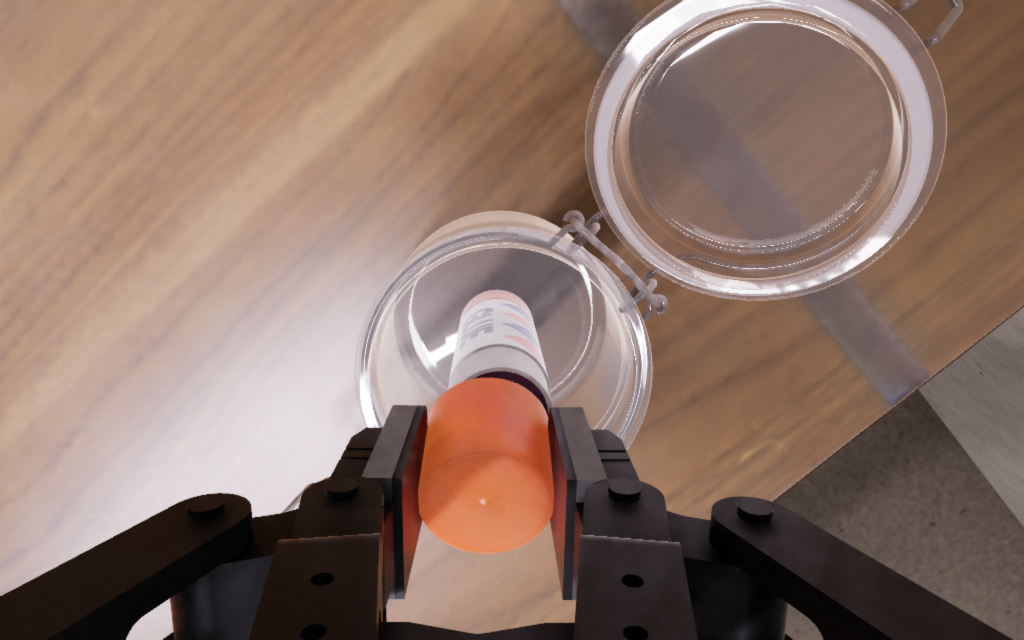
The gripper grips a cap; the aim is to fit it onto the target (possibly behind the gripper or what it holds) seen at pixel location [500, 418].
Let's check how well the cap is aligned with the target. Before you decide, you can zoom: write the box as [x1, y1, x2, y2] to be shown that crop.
[350, 300, 610, 560]
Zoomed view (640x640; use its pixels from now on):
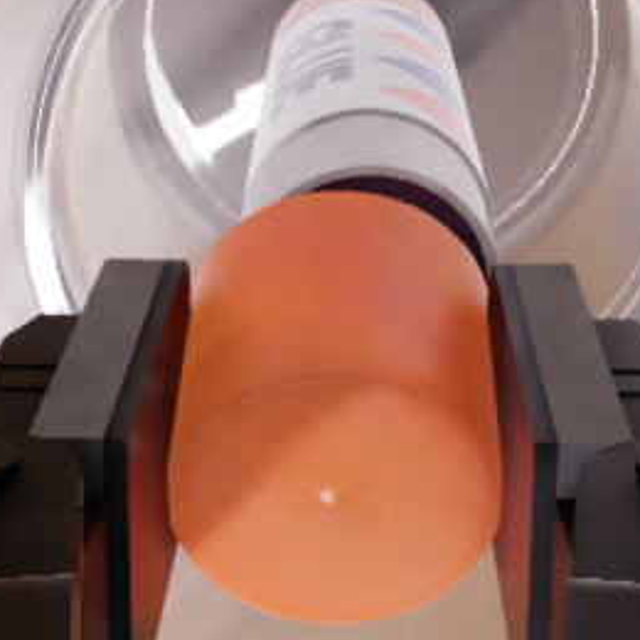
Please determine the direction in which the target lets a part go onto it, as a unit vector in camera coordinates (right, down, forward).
[-0.03, -0.22, 0.98]
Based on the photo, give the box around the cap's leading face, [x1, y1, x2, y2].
[190, 190, 490, 435]
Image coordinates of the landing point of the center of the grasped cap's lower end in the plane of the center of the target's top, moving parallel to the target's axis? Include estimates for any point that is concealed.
[340, 287]
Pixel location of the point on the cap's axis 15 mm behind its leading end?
[337, 425]
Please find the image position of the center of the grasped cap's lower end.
[340, 317]
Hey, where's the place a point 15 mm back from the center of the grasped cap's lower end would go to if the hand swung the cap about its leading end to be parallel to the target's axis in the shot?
[339, 383]
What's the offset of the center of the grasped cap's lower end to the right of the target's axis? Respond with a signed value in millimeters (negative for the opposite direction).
-3
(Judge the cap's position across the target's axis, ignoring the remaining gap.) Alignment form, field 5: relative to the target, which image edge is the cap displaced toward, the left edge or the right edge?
Left edge
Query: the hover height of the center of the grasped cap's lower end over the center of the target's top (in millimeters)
8 mm
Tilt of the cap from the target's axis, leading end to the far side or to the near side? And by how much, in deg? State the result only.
near side, 15°
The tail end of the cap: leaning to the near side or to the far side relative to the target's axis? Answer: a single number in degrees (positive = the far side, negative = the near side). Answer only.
15
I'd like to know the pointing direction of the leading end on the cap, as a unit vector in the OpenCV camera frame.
[-0.01, -0.46, 0.89]
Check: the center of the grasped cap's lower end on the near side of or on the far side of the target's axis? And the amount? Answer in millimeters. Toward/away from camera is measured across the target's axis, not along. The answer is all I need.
near side, 1 mm
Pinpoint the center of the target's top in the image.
[369, 292]
